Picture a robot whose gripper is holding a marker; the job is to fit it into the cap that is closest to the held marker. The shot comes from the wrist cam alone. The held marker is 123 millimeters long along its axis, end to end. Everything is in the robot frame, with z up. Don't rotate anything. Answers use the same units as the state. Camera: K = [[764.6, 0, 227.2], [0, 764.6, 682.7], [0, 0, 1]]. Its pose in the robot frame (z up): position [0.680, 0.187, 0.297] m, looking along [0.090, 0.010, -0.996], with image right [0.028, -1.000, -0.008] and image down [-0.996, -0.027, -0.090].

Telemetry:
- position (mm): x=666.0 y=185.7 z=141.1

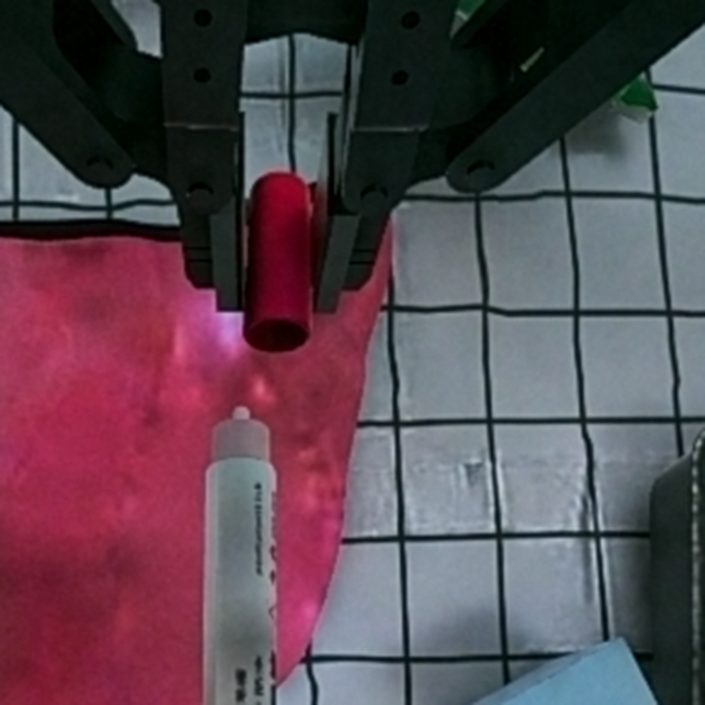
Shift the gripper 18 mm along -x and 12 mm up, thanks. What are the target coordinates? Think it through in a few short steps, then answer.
Now at x=666.0 y=185.7 z=141.1
Move by x=-18.0 y=0.0 z=12.0
x: 666.0 - 18.0 = 648.0
y: 185.7 + 0.0 = 185.7
z: 141.1 + 12.0 = 153.1
So: x=648.0 y=185.7 z=153.1
